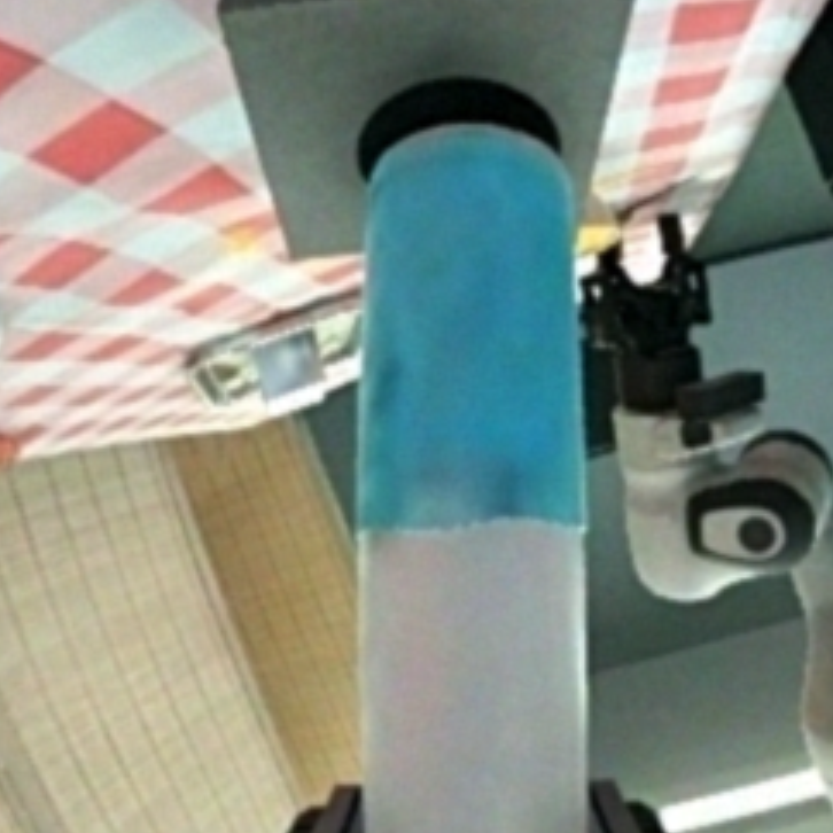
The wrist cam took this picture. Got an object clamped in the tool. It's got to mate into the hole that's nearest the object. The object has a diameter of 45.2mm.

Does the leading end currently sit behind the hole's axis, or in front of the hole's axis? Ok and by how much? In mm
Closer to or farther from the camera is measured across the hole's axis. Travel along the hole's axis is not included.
5.1 mm behind

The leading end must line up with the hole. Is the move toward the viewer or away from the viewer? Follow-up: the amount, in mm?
5.1 mm toward

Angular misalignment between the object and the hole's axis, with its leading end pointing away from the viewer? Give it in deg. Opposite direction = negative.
-7.0

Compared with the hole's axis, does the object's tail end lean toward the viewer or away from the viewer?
away

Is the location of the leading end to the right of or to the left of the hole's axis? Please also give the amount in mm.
2.1 mm right

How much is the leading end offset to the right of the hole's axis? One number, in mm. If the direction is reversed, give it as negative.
2.1

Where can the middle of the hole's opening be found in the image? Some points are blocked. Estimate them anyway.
(458, 152)

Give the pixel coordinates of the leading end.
(469, 176)

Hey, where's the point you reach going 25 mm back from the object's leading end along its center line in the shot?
(469, 266)

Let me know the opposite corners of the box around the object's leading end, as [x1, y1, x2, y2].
[374, 118, 564, 224]

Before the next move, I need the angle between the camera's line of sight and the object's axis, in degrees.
53.6

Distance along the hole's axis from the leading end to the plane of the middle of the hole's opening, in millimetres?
3.5 mm

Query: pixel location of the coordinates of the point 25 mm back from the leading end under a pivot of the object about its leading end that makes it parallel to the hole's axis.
(475, 258)

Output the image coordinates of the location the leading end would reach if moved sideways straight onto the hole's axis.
(458, 162)

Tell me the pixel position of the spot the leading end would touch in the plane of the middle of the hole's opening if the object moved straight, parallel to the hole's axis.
(468, 166)
